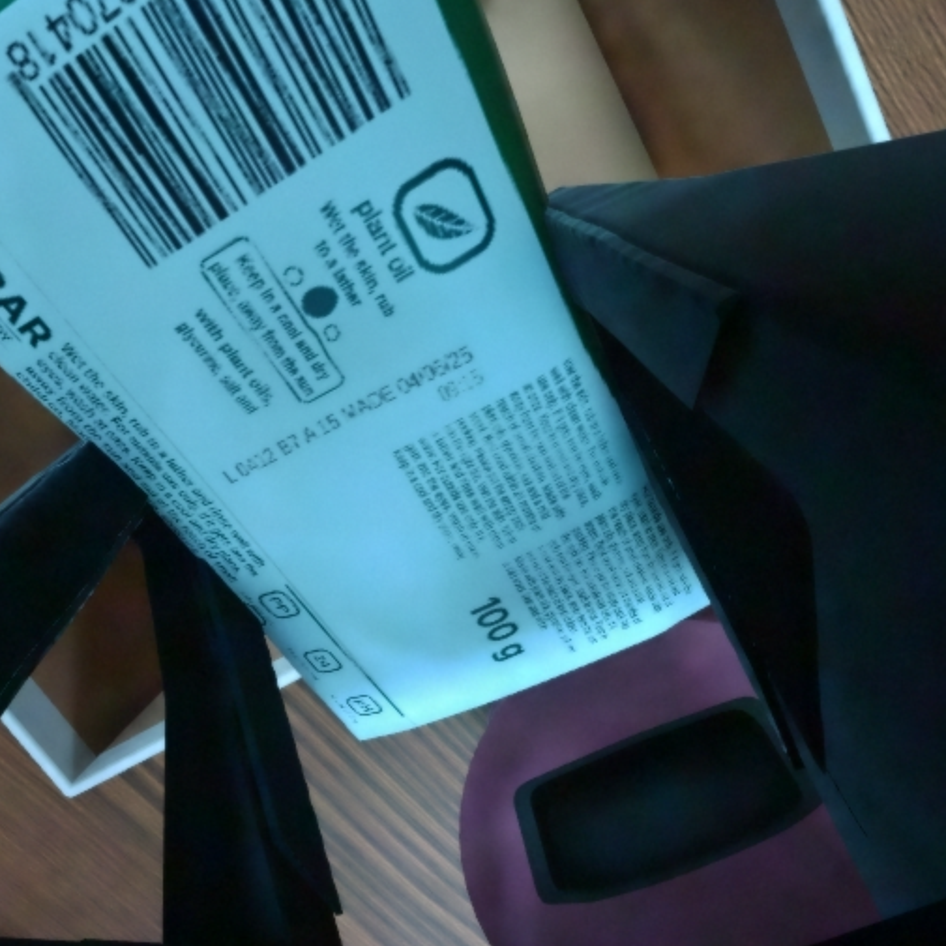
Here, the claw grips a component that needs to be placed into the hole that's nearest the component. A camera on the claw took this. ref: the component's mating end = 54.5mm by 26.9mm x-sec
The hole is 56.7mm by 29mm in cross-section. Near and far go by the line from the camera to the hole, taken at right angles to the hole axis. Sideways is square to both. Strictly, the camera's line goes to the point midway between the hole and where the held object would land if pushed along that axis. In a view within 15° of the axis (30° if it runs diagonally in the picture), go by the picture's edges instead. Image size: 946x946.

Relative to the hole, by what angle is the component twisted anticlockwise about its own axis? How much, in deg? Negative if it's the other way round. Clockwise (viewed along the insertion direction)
-4
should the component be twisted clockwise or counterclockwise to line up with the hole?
counterclockwise
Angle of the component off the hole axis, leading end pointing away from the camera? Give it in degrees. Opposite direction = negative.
-12
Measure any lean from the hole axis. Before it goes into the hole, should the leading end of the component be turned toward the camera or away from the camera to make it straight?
away
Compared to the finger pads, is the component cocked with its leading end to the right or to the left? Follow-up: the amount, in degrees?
1 degree right
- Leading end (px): (519, 635)
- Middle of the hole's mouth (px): (656, 799)
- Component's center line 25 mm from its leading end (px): (442, 511)
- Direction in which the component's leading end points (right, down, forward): [0.45, 0.70, 0.56]
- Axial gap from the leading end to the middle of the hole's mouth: 73.7 mm
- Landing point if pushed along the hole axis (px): (628, 804)
